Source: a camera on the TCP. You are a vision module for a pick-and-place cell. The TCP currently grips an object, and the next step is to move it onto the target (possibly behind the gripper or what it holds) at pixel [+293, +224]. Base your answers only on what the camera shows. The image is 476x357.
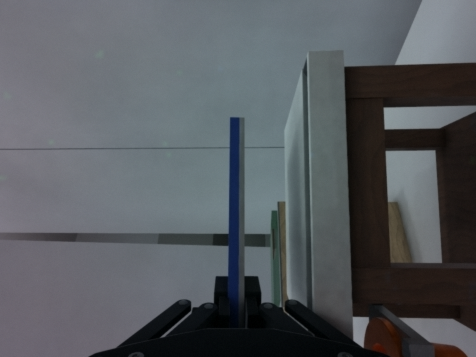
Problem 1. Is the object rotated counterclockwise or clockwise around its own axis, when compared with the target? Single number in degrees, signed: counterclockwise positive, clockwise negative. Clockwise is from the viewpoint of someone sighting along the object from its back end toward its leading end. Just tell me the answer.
10
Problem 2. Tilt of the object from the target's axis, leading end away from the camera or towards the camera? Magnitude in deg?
Away, 6 degrees
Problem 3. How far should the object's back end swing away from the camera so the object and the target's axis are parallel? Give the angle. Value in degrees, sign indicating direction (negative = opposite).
6
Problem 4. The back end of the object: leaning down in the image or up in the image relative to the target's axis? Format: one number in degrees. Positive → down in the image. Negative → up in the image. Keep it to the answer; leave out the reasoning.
0
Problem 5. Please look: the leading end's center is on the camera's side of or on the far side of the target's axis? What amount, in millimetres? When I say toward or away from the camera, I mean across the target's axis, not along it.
Hard to tell from this view: somewhere between 16 mm to the camera's side and 10 mm to the far side. I'd look again from closer, or from another side.
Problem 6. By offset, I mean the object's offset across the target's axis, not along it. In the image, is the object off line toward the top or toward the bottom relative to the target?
Toward the bottom
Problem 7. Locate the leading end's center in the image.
[240, 235]
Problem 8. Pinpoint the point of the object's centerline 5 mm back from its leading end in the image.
[232, 234]
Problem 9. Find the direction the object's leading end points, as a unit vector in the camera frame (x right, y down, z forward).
[1.00, 0.01, 0.03]
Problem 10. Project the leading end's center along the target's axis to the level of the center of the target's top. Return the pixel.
[295, 235]
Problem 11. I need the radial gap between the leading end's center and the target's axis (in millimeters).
9 mm
